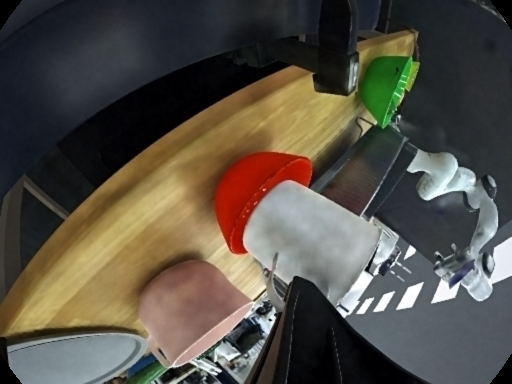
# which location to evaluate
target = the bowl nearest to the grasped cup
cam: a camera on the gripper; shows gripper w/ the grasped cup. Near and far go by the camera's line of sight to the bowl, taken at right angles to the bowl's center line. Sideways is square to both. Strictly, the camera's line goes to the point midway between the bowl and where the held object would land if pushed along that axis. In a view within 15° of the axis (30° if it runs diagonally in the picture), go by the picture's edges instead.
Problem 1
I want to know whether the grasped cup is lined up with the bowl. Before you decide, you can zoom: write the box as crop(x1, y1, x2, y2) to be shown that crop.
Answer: crop(160, 94, 450, 384)
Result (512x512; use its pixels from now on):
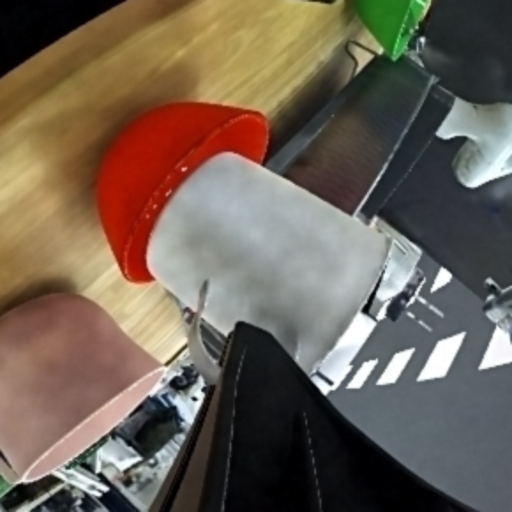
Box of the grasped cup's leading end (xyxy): [143, 150, 235, 272]
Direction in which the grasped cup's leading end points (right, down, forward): [-0.74, -0.47, 0.48]
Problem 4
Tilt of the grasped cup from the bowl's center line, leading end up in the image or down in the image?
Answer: Down
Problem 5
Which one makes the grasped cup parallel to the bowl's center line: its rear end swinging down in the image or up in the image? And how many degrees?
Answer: Down, 5°
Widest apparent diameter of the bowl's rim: 202 px
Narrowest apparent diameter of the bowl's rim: 68 px
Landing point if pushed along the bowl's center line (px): [182, 204]
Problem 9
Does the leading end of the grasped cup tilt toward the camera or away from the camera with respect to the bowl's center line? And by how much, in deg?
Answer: Away, 3°
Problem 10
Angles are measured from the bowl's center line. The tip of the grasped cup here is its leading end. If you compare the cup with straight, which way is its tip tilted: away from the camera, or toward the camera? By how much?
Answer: Away from the camera, 3 degrees
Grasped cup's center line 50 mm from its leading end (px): [285, 275]
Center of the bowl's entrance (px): [202, 204]
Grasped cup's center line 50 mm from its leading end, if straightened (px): [279, 284]
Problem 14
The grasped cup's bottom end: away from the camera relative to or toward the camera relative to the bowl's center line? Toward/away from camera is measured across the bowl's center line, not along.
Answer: Toward
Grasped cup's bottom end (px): [194, 214]
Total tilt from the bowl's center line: 6°
